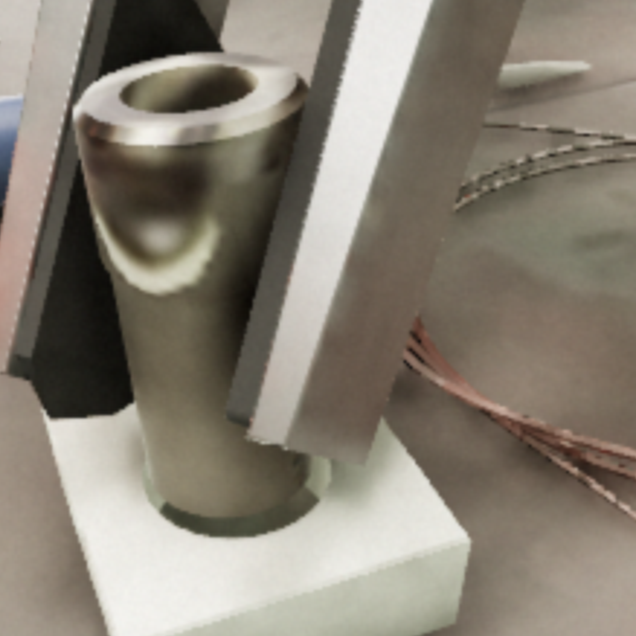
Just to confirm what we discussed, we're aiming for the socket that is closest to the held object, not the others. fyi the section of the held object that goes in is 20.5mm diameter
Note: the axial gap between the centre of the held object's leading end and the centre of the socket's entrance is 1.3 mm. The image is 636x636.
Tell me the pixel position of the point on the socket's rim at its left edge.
(142, 476)
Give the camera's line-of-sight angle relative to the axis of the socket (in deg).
47
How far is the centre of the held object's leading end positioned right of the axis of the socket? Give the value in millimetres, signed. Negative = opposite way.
-0.5
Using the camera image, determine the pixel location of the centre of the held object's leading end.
(231, 461)
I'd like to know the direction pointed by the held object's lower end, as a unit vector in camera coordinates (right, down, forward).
[0.08, 0.73, 0.68]
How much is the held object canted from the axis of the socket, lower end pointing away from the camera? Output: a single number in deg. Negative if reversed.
-4
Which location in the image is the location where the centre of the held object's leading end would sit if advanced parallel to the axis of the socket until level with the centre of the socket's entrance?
(232, 469)
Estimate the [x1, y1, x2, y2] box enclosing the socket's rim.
[142, 409, 330, 538]
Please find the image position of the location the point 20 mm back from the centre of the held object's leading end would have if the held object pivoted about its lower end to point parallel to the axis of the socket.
(220, 325)
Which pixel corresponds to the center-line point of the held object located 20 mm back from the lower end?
(213, 319)
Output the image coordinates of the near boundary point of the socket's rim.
(241, 539)
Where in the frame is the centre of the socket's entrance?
(236, 469)
